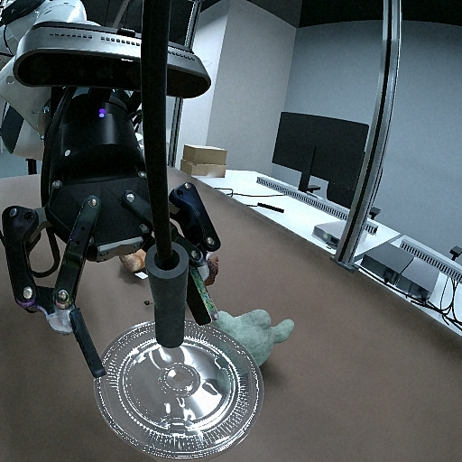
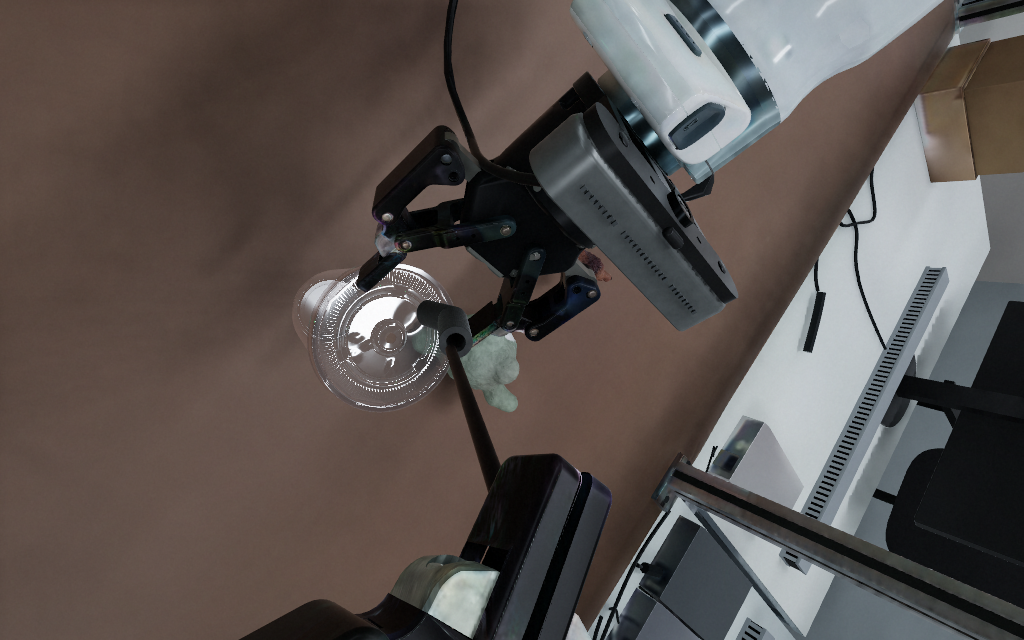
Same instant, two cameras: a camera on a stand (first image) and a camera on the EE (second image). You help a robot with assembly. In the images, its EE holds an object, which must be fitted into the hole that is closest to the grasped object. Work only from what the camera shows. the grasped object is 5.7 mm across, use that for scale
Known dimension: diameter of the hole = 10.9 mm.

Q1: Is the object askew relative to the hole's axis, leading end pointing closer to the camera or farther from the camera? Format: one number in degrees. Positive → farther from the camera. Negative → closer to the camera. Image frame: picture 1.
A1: -4.3
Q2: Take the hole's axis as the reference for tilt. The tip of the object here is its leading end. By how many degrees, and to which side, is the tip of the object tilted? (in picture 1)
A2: 2.5° to the right
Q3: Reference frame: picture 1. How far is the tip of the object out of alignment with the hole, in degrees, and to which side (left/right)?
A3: 2.5 degrees, right
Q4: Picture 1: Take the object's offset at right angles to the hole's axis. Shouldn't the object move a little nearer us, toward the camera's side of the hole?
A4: No
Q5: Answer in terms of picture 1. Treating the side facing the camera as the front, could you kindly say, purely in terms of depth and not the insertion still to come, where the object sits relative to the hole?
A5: In front of it
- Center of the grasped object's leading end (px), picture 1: (165, 253)
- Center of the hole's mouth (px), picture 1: (166, 258)
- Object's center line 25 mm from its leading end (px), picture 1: (159, 202)
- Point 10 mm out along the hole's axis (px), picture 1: (165, 245)
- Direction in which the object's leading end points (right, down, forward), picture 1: [-0.13, 0.68, 0.72]
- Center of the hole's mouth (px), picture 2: (455, 342)
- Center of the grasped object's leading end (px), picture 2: (450, 349)
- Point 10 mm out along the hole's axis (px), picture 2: (456, 348)
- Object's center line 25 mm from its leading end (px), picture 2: (455, 363)
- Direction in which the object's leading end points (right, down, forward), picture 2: [-0.20, -0.21, 0.96]
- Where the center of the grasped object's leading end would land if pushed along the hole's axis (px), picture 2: (450, 344)
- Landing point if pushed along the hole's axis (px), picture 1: (165, 265)
